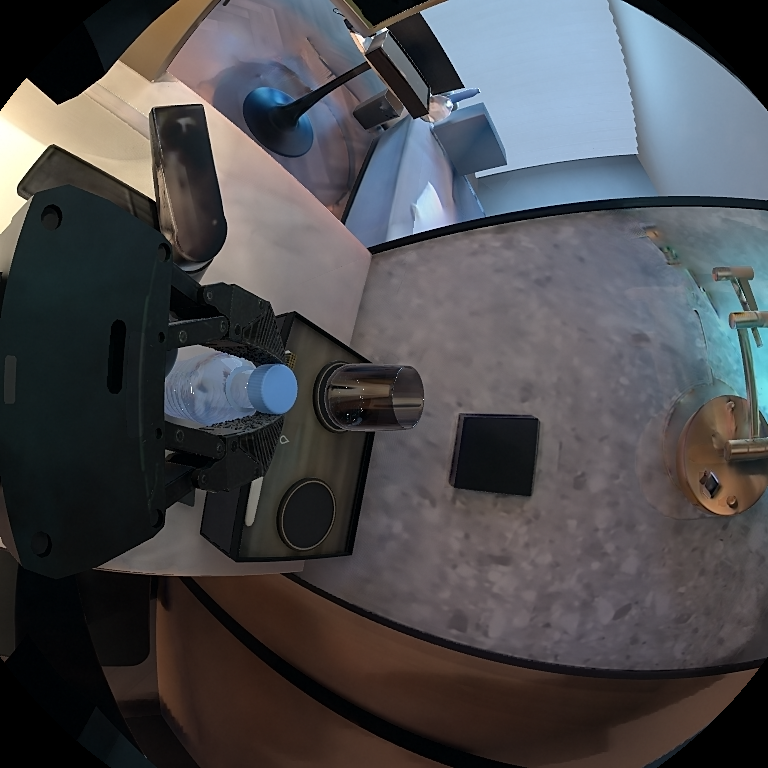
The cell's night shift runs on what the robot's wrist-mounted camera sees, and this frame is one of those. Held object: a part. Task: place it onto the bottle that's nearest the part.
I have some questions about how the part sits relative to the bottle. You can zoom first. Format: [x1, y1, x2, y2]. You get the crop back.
[210, 340, 310, 440]
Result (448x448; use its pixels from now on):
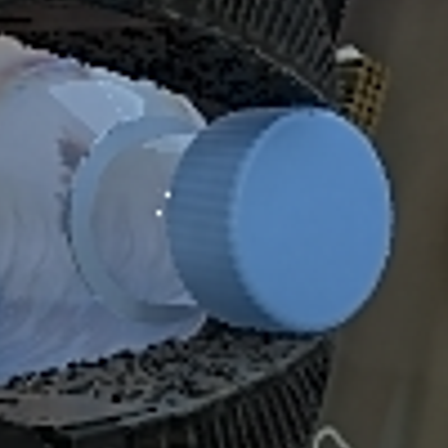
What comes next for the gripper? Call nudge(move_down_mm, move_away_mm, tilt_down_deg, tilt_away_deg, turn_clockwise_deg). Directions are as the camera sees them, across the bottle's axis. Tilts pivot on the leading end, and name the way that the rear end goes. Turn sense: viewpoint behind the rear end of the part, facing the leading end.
nudge(0.0, 0.3, -1, -6, 0)
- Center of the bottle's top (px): (195, 219)
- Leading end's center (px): (251, 219)
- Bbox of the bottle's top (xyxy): [122, 133, 264, 305]
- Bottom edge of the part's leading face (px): (252, 328)
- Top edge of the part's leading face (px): (252, 109)
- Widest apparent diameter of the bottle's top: 173 px
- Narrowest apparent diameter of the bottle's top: 142 px
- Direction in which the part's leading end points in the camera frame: [-0.87, 0.00, 0.49]
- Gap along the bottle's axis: 1.5 cm
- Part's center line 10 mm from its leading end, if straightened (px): (292, 218)
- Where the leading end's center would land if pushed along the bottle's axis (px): (194, 219)
